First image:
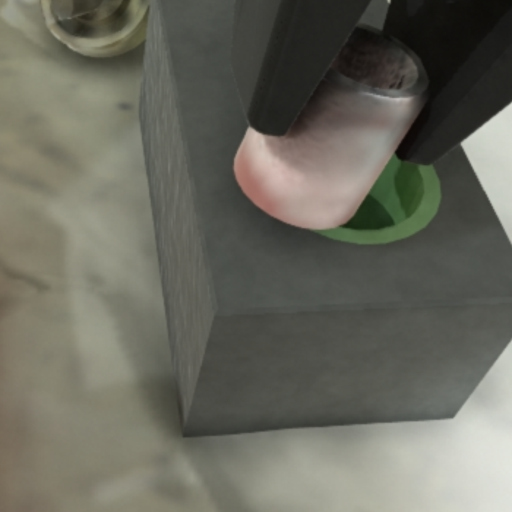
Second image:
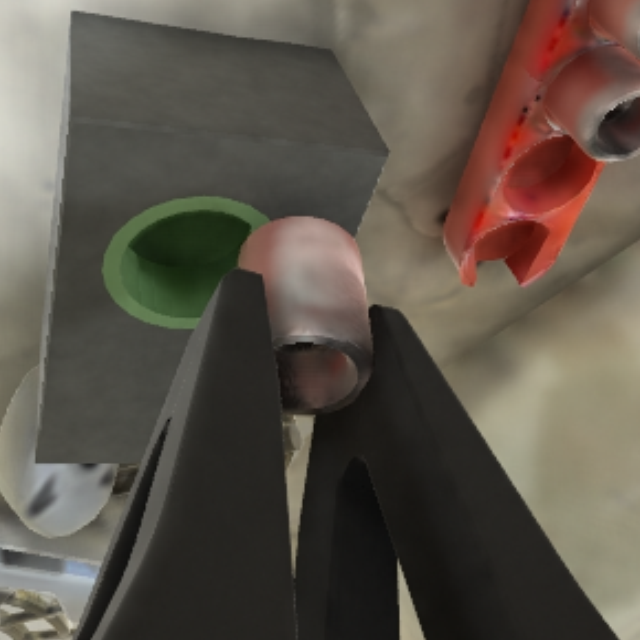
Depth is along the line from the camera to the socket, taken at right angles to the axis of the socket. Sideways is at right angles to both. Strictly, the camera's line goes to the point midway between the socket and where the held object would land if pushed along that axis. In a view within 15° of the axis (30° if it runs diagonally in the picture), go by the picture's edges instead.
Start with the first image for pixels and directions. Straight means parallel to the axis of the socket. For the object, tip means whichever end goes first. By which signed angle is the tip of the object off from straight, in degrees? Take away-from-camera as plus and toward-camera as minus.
-7°
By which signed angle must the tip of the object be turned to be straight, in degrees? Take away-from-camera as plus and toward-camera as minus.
+7°
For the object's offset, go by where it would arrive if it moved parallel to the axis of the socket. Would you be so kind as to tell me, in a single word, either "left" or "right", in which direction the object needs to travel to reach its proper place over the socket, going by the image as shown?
right
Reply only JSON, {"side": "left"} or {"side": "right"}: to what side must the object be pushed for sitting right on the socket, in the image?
{"side": "right"}
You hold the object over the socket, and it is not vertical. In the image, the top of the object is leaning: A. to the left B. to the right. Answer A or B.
B
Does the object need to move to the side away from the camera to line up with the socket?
Yes
